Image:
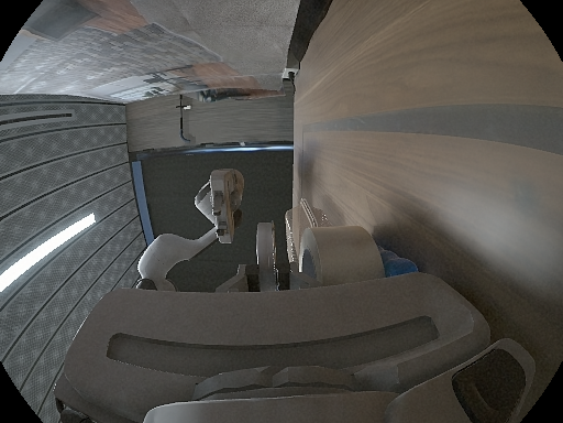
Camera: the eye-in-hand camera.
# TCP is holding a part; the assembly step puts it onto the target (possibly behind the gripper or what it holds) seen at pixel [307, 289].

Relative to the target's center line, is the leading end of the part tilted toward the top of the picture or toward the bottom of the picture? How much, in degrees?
1 degree up

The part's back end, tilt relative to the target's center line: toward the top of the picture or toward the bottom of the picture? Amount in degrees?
1 degree down
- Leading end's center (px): [275, 267]
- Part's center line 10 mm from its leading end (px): [264, 267]
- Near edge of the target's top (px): [322, 293]
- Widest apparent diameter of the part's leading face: 94 px
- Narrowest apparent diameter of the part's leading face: 3 px
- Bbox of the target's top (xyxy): [298, 227, 322, 351]
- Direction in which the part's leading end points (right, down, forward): [1.00, -0.04, 0.07]
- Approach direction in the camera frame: [1.00, -0.02, 0.07]
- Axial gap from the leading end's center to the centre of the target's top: 28.9 mm
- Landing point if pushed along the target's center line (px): [306, 265]
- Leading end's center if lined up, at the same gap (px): [276, 291]
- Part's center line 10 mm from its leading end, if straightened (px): [264, 267]
